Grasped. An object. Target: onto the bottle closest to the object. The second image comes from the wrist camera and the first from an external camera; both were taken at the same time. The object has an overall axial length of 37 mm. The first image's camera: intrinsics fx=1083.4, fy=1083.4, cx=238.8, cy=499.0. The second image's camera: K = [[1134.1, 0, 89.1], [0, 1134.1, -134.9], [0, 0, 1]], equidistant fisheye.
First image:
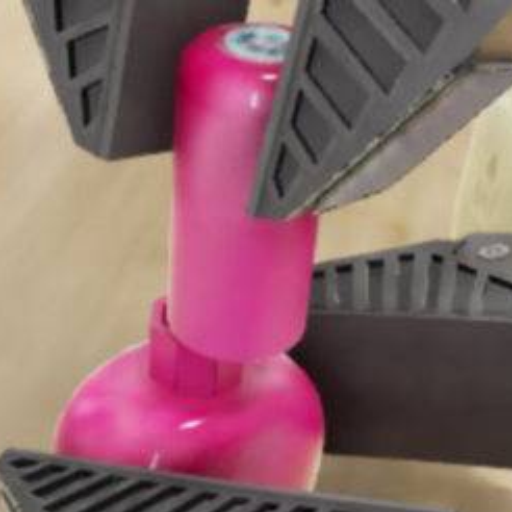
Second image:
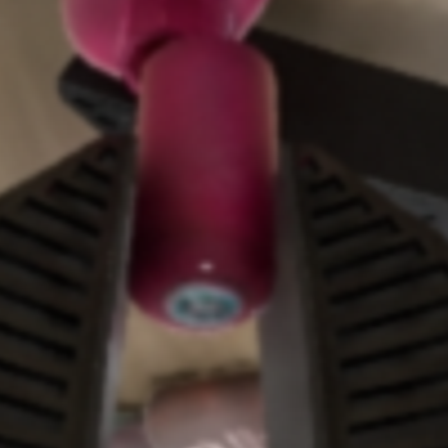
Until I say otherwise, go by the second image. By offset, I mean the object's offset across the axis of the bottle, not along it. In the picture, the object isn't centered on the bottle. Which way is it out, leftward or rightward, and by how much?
Rightward, 6 mm

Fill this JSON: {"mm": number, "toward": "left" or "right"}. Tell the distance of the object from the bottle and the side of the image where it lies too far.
{"mm": 6, "toward": "right"}

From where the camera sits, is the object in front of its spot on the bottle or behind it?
behind

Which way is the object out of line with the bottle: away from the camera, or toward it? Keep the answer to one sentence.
It is out of line away from the camera.
